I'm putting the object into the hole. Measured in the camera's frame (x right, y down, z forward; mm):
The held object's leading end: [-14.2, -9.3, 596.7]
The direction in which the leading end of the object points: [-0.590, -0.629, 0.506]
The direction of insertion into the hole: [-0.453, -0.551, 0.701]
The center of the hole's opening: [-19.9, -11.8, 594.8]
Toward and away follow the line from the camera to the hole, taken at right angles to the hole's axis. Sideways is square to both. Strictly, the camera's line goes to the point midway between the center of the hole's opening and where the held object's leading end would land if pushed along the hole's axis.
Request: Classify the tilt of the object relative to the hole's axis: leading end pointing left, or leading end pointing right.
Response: left

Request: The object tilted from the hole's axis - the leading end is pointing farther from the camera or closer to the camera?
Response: closer

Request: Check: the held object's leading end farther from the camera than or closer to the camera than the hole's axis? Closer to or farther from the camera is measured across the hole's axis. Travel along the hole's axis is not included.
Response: farther

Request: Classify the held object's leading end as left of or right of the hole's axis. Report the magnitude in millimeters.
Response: 2.9 mm right
